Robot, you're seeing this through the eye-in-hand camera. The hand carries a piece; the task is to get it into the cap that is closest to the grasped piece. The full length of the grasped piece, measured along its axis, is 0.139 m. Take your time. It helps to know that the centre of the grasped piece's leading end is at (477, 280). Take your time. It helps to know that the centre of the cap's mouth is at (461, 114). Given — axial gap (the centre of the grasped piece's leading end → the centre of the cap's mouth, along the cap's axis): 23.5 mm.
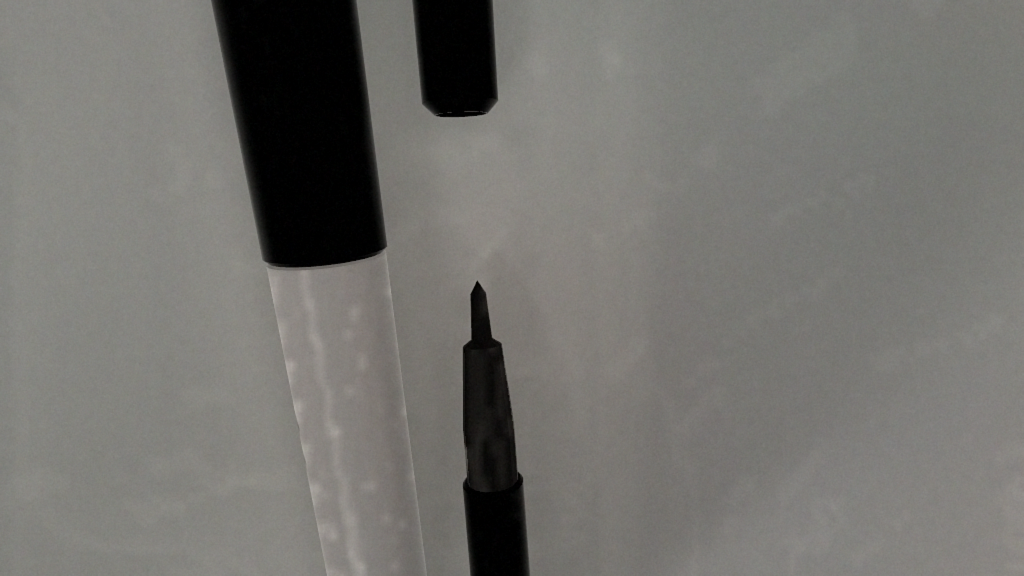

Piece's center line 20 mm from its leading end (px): (487, 408)
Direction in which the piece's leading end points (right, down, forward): [-0.07, -0.99, -0.09]
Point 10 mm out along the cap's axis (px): (466, 190)
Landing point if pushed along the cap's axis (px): (465, 115)
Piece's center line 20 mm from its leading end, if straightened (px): (485, 399)

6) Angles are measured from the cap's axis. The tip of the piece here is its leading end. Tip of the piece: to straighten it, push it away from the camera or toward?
Toward

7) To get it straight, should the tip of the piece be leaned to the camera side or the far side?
Lean it 10.0° to the camera side.

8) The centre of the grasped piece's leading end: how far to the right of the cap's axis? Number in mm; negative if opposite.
0.6

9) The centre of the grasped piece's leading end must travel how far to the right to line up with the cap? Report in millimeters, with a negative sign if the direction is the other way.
-0.6

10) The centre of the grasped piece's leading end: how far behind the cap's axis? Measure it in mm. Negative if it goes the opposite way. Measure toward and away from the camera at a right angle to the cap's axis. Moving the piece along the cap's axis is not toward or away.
1.8

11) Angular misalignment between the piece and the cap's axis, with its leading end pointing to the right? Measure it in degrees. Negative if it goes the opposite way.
-0.3
